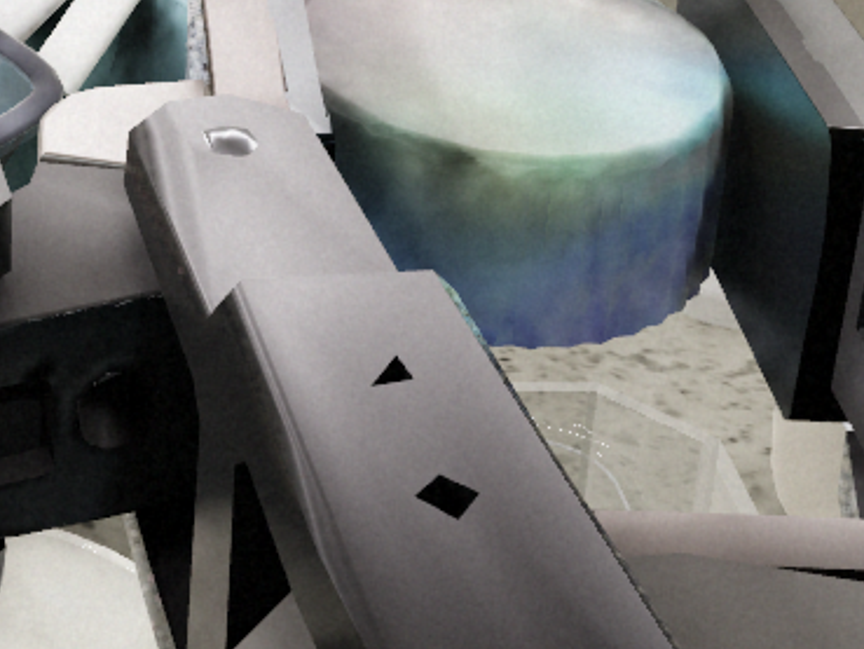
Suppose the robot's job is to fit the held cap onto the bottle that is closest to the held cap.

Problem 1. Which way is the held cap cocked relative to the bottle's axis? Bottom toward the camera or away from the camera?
away
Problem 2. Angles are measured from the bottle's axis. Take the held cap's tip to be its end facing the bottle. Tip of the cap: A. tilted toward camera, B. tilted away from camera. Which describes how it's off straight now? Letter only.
B
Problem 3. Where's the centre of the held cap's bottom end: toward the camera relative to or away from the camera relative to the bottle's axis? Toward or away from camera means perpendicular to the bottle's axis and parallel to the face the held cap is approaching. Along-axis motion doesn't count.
away
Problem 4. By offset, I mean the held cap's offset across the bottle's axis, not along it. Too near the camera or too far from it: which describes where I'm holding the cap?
Too far from it.
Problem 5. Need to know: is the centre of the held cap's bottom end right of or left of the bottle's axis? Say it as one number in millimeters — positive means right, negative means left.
-8
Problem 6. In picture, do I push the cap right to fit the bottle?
Yes
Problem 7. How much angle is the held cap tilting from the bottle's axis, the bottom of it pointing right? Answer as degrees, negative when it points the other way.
-1.5
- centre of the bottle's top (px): (571, 479)
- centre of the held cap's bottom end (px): (486, 218)
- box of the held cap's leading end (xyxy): [267, 108, 712, 352]
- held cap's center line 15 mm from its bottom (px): (507, 48)
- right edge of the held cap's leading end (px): (713, 256)
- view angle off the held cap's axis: 57.9°
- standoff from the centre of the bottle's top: 19 mm
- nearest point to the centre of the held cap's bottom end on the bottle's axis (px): (596, 267)
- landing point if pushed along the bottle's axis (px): (466, 423)
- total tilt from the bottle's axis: 4.1°
